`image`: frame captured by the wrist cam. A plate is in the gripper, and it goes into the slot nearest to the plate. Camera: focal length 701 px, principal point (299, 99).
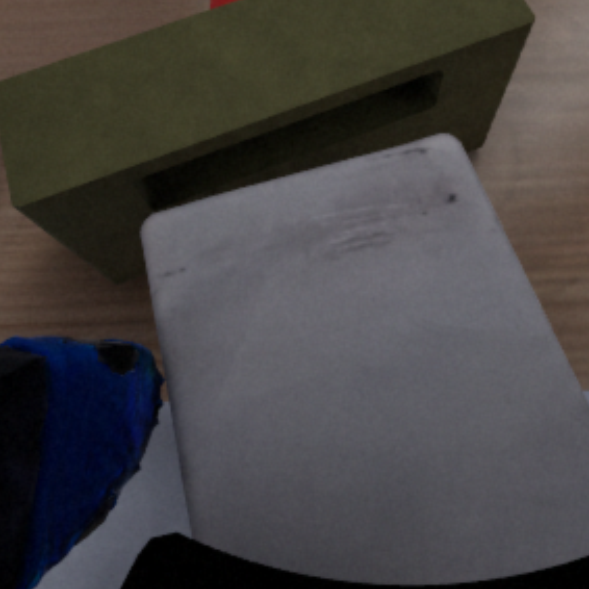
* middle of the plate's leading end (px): (301, 182)
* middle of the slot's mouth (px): (294, 141)
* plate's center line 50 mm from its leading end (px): (391, 459)
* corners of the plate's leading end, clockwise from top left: (139, 210), (453, 125), (445, 157), (153, 238)
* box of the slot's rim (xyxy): [129, 67, 444, 211]
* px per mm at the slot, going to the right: 4.8
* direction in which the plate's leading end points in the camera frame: [-0.27, -0.79, 0.55]
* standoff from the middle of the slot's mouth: 11.8 mm
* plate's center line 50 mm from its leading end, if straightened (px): (410, 454)
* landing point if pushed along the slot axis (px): (281, 131)
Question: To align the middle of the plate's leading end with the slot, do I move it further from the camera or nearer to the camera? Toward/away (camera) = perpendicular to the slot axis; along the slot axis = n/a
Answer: further
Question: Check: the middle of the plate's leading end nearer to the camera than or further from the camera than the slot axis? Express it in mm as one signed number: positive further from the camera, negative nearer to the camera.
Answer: -7.2
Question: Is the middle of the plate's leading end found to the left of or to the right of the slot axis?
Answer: left
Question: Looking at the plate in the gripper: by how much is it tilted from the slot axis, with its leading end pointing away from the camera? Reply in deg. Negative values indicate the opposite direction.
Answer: 6
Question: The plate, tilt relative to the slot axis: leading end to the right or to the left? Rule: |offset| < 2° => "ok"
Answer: right
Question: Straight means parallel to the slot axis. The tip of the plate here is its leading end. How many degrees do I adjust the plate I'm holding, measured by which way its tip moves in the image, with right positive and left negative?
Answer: -3°
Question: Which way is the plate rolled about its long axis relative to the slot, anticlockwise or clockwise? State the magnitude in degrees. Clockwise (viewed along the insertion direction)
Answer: clockwise, 3°
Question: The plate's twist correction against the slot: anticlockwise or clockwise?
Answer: The twist correction is anticlockwise.
